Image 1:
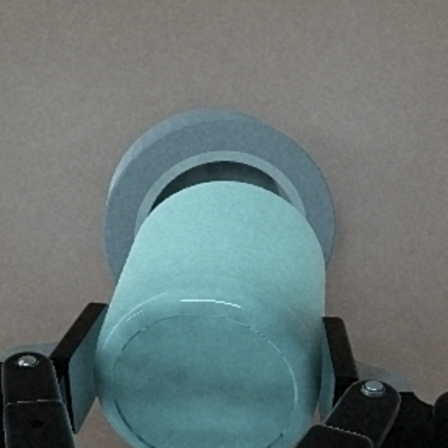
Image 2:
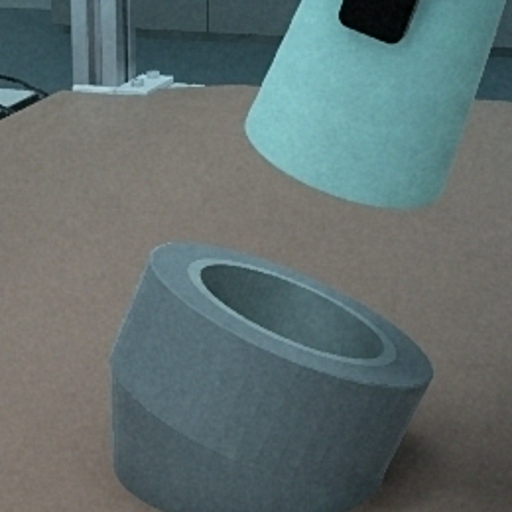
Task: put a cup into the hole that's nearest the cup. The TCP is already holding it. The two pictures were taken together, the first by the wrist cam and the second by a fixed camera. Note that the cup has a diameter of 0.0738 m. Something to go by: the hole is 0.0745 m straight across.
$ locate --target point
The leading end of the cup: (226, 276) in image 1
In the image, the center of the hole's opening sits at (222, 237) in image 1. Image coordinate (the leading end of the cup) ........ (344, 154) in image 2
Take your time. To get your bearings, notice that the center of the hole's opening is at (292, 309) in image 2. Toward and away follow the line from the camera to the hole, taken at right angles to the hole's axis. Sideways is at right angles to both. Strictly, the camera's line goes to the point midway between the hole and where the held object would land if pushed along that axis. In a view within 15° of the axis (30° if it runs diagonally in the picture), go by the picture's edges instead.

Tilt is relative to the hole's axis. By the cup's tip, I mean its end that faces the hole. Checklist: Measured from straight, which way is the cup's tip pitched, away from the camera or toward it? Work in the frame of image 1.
The tip is pitched 5° away from the camera.
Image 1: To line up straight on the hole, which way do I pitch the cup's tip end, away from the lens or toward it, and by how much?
Toward the lens, 5°
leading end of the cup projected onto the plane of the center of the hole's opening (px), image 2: (274, 307)
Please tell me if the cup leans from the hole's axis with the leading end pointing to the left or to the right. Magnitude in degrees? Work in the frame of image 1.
right, 12°
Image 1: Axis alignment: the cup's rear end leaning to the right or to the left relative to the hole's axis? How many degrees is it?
left, 12°
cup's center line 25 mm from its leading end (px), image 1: (221, 304)
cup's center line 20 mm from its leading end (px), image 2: (364, 103)
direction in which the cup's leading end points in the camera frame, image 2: [-0.24, 0.78, 0.57]
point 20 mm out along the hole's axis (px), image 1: (228, 251)
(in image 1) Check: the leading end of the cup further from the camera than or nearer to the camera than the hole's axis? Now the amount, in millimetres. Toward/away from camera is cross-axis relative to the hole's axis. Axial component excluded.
nearer, 8 mm
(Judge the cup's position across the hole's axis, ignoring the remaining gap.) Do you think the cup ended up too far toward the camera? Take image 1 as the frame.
Yes
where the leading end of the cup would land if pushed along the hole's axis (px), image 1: (207, 227)
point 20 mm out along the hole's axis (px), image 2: (314, 262)
